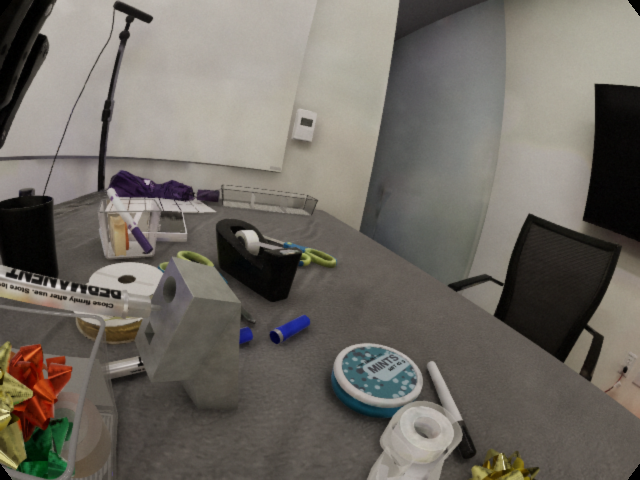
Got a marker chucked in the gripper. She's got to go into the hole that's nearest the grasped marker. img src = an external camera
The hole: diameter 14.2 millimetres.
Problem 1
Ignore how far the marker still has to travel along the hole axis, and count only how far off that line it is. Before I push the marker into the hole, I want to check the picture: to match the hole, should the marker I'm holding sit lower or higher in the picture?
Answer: higher
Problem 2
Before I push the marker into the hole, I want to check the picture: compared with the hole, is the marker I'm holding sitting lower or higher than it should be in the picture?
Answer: lower
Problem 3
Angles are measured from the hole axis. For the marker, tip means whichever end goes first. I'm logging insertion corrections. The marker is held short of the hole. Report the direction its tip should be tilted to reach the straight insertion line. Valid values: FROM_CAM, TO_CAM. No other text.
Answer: FROM_CAM
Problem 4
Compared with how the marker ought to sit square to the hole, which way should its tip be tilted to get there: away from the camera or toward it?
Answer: Away from the camera
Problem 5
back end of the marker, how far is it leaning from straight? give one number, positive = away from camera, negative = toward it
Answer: +4°
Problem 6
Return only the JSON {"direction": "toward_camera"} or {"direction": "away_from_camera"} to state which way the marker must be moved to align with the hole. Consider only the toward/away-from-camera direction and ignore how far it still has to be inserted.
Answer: {"direction": "toward_camera"}
